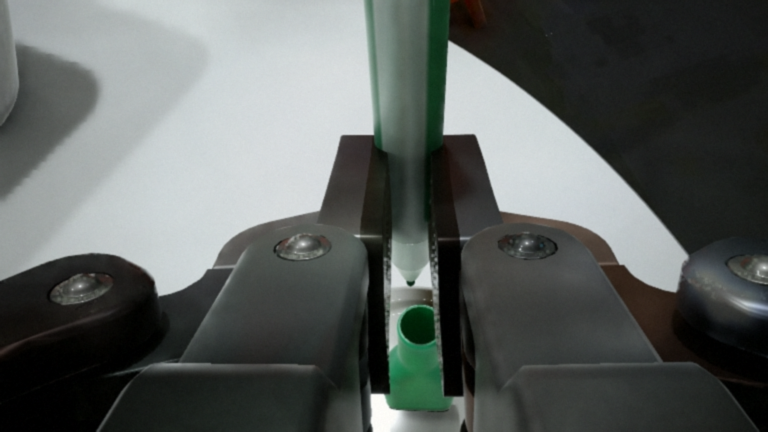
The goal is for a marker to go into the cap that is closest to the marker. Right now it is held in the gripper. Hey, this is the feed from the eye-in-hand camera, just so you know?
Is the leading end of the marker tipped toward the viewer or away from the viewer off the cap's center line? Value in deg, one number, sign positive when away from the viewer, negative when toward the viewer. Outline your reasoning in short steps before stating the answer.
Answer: Leading end at (410, 287)
50 mm back along its center line: (408, 123)
If it were straight, that would be at (409, 121)
The difference has a component of 2.8 px toward the viewer
At about 4.99 px/mm, that's 2.8 / 4.99 = 0.6 mm
Its upper end leans asin(0.6 / 50) = 1° that way, so its leading end points away from the viewer
=> 1
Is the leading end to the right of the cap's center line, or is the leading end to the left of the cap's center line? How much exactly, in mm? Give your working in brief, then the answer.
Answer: Leading end at (410, 287), cap at (420, 325)
Gap along the axis ≈ 14.1 mm
Pushed straight in, it lands at (410, 316)
Its miss has a component of 10.0 px to the left
Scale that way ≈ 4.38 px/mm
Offset = 10.0 / 4.38 = 2.3 mm
=> Left, 2.3 mm
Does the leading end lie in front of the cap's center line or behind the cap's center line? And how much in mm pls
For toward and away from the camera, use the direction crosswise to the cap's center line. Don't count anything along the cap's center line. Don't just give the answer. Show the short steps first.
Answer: Leading end at (410, 287), cap at (420, 325)
Gap along the axis ≈ 14.1 mm
Pushed straight in, it lands at (410, 316)
Its miss has a component of 8.2 px away from the viewer
Scale that way ≈ 3.99 px/mm
Offset = 8.2 / 3.99 = 2.1 mm
=> Behind, 2.1 mm
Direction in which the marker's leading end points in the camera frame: [0.04, 0.57, 0.82]
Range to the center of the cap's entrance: 14.5 cm
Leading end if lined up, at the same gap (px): (421, 295)
